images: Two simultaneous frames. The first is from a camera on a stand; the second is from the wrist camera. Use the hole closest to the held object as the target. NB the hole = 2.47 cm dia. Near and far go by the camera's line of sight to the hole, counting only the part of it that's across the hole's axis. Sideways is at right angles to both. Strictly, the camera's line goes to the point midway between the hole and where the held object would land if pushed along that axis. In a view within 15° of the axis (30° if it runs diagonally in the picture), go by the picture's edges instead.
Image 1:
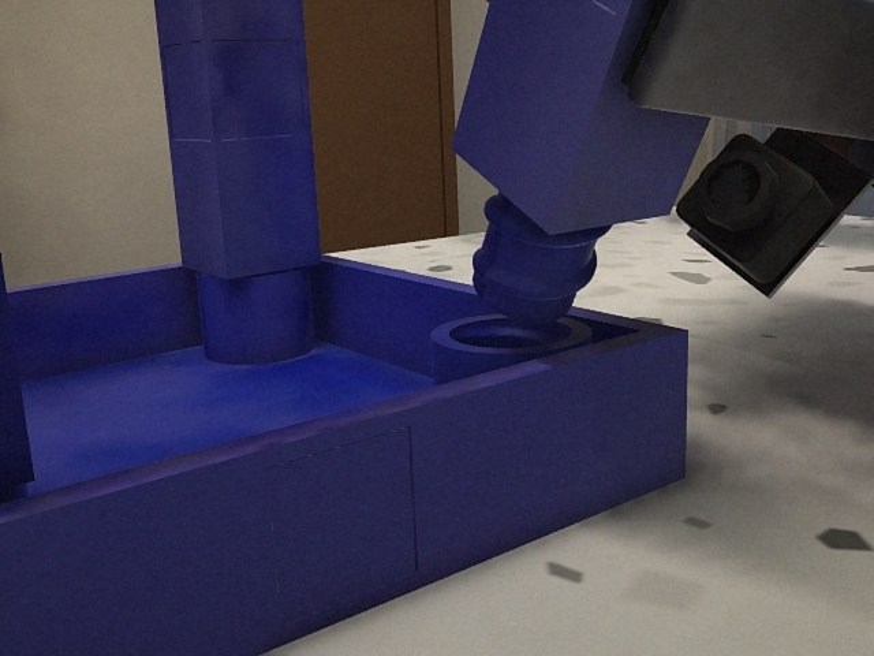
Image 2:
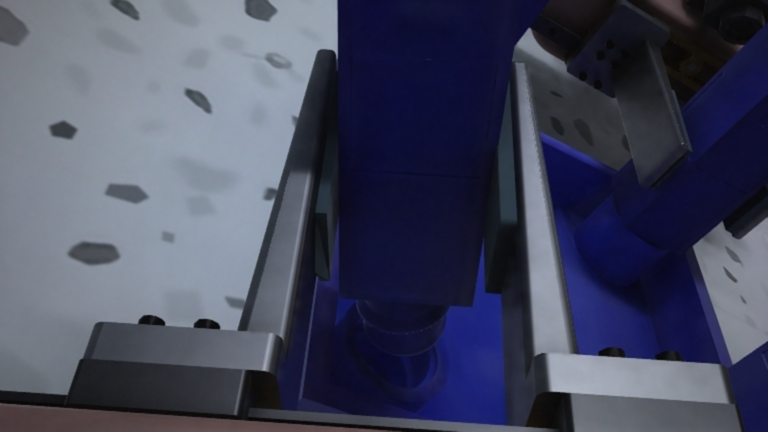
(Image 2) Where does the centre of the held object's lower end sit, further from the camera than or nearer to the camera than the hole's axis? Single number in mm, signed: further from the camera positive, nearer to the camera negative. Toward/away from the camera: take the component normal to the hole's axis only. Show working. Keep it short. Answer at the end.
Image 2: bottom at (403, 325), hole at (397, 346)
Image 1: bottom at (521, 293), hole at (510, 331)
Let g be the gap along the axis, d the offset away from image 2's camera, and s the offset to the right in image 2
s ≈ -2.6 mm
In image 2 it looks 4.8 mm out along the axis: 0.72 g + 0.69 d + 0.01 s = 4.8
In image 1 it looks 2.3 mm across the axis (right is positive): -0.98 d - 0.18 s = 2.3
Solving: g = 8.5 mm, d = -1.9 mm
Answer: -1.9
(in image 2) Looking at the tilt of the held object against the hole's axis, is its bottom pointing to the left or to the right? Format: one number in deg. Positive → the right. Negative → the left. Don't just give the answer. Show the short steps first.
Bottom at (403, 325)
50 mm back along its center line: (414, 175)
If it were straight, that would be at (516, 201)
The difference has a component of 90.9 px to the left
At about 4.58 px/mm, that's 90.9 / 4.58 = 19.8 mm
Its top leans asin(19.8 / 50) = 23° that way, so its bottom points to the right
Answer: 23
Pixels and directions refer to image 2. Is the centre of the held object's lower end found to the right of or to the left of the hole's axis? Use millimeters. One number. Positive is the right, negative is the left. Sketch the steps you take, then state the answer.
Bottom at (403, 325), hole at (397, 346)
Gap along the axis ≈ 8.5 mm
Pushed straight in, it lands at (387, 343)
Its miss has a component of 9.7 px to the left
Scale that way ≈ 3.8 px/mm
Offset = 9.7 / 3.8 = 2.6 mm
Answer: -2.6
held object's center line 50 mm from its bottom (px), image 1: (603, 55)
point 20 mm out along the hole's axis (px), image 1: (507, 234)
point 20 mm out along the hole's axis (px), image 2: (436, 304)
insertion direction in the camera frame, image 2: [-0.48, 0.63, 0.61]
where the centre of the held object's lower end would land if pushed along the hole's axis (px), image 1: (522, 334)
